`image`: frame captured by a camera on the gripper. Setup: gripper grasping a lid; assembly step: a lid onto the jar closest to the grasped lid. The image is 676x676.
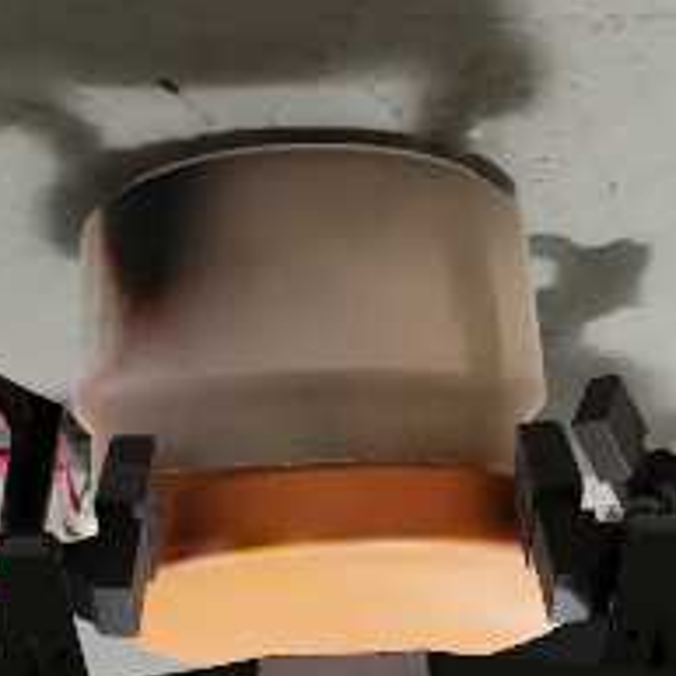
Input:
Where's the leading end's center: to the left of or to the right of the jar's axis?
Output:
Right
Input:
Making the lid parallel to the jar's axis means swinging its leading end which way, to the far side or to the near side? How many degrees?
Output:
13° to the near side
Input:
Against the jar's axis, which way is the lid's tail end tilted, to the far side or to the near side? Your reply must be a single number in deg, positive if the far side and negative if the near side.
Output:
-13
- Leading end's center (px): (344, 556)
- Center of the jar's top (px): (312, 498)
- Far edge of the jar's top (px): (315, 525)
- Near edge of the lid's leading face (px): (344, 468)
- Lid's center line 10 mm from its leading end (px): (347, 604)
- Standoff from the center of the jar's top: 12 mm
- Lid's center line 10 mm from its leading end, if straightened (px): (347, 606)
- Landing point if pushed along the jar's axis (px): (342, 497)
